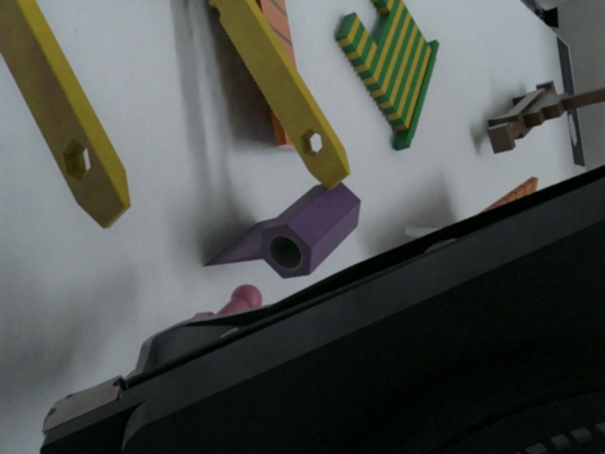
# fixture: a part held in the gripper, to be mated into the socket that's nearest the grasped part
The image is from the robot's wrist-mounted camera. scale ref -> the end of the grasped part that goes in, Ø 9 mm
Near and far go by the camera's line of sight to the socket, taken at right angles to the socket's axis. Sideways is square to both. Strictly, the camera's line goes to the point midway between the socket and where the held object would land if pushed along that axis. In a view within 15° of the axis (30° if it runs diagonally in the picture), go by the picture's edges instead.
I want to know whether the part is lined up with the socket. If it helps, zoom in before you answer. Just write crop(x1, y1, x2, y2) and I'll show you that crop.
crop(210, 210, 350, 350)
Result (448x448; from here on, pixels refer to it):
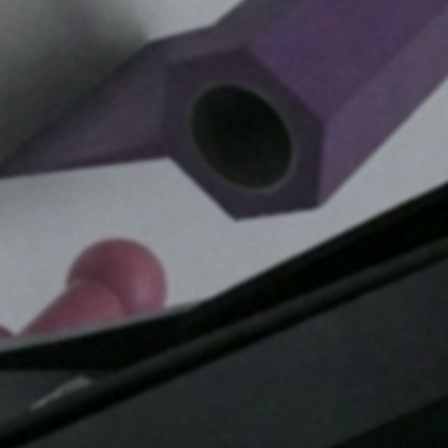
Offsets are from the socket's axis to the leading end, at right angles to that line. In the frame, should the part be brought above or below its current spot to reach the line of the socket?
Above
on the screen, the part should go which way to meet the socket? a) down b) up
b
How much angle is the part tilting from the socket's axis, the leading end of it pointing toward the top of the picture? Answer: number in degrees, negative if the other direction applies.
0.2
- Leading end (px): (143, 262)
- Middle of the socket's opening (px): (240, 137)
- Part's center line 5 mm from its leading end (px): (113, 291)
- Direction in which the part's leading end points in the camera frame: [0.48, -0.43, 0.76]
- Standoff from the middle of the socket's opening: 20.5 mm
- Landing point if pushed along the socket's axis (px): (256, 156)
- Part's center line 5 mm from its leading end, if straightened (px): (113, 291)
